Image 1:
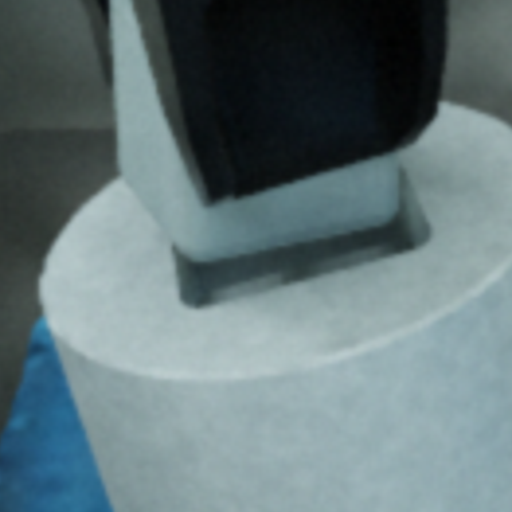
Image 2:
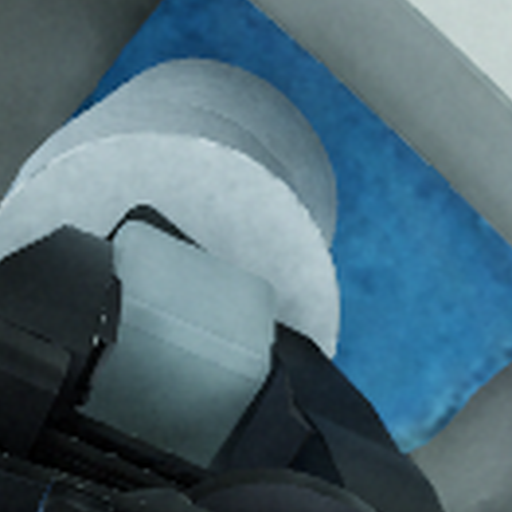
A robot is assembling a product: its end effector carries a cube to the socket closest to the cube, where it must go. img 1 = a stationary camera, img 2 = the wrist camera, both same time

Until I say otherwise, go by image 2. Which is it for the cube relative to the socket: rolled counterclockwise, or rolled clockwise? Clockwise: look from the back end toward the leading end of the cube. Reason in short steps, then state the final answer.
Across its leading end, its midline runs from [94, 278] to [243, 346]
Matched to the socket, that would run from [105, 263] to [231, 360]
So it's rolled about 15° counterclockwise
=> Counterclockwise
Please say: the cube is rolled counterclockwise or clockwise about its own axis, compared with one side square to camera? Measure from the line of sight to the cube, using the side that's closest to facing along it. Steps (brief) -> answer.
Across its leading end, its midline runs from [94, 278] to [243, 346]
Square to the camera, that would run from [89, 297] to [250, 328]
So it's rolled about 15° clockwise
=> Clockwise
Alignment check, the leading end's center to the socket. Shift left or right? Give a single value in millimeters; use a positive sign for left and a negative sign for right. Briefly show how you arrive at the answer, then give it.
Leading end at [169, 312], socket at [152, 322]
Gap along the axis ≈ 2.6 mm
Pushed straight in, it lands at [169, 306]
Its miss has a component of 17.4 px right
Scale that way ≈ 6.64 px/mm
Offset = 17.4 / 6.64 = 2.6 mm
=> 2.6
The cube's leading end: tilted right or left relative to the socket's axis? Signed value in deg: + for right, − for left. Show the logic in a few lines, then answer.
Leading end at [169, 312]
20 mm back along its center line: [155, 388]
If it were straight, that would be at [171, 363]
The difference has a component of 16.8 px left
At about 7.62 px/mm, that's 16.8 / 7.62 = 2.2 mm
Its back end leans asin(2.2 / 20) = 6° that way, so its leading end points right
=> 6
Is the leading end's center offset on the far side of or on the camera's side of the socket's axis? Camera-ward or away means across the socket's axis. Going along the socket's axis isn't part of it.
Camera's side
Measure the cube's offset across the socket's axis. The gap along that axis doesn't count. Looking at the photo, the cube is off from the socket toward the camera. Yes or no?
Yes
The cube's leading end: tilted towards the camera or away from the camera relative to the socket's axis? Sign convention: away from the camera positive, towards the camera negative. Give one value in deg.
-11
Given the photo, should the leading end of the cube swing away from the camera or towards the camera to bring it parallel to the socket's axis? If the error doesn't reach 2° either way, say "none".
Away
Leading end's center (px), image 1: [256, 203]
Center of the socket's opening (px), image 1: [293, 217]
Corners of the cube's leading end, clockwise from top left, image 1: [116, 180], [314, 145], [403, 227], [188, 272]
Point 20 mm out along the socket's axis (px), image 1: [252, 57]
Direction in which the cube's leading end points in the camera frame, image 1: [-0.03, 0.92, 0.38]
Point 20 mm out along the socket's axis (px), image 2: [151, 373]
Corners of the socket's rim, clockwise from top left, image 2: [140, 196], [280, 311], [163, 438], [25, 333]
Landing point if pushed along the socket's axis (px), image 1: [261, 223]
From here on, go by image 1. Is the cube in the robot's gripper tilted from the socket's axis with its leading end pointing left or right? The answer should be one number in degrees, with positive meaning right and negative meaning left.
-12
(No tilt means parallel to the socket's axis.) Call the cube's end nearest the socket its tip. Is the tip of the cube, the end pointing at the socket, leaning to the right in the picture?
No
